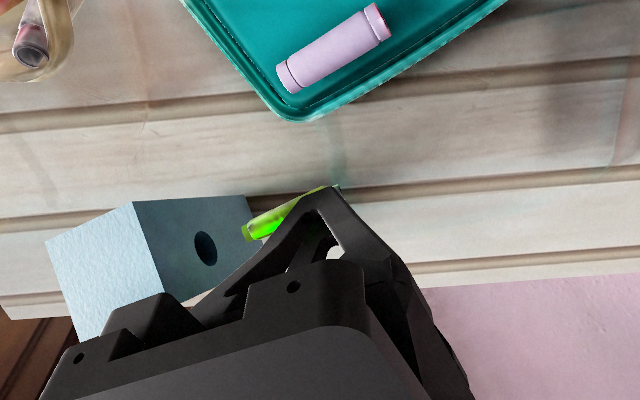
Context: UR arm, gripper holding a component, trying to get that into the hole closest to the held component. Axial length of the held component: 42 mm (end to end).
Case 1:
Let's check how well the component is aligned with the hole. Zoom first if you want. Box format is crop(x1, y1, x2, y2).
crop(170, 160, 340, 330)
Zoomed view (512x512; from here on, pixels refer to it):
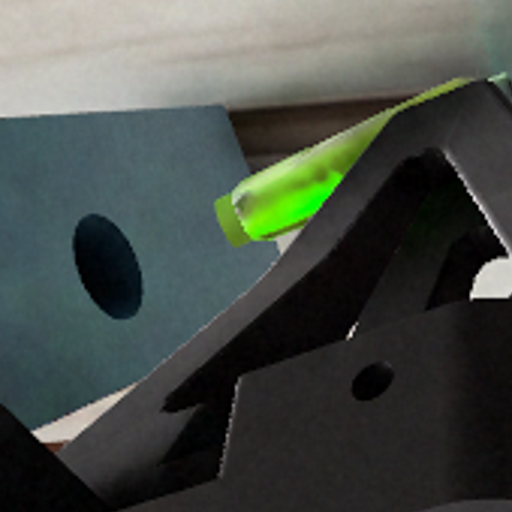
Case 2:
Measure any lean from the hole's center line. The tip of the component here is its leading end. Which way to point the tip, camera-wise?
Away from the camera.
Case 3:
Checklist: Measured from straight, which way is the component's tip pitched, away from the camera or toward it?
The tip is pitched 9.5° toward the camera.
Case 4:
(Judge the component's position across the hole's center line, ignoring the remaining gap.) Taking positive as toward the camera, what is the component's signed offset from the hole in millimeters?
-6 mm
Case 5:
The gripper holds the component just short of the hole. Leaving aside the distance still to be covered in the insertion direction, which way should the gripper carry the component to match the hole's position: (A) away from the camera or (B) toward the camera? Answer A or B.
B
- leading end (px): [225, 223]
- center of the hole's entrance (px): [109, 266]
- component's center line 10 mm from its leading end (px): [293, 194]
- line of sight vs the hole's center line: 60.4°
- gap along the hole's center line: 15 mm
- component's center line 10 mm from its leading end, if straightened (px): [290, 197]
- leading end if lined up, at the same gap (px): [204, 227]
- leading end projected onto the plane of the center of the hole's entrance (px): [133, 261]
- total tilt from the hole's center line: 9.6°
